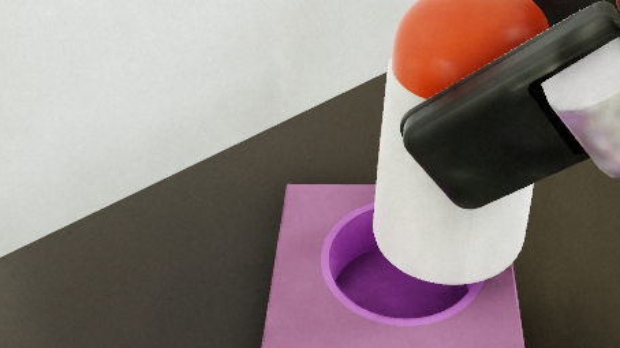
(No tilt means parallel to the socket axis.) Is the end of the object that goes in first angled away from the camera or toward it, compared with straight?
toward
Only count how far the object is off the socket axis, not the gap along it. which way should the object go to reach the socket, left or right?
left
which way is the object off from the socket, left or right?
right
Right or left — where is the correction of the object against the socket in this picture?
Left
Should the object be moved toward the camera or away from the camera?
toward the camera
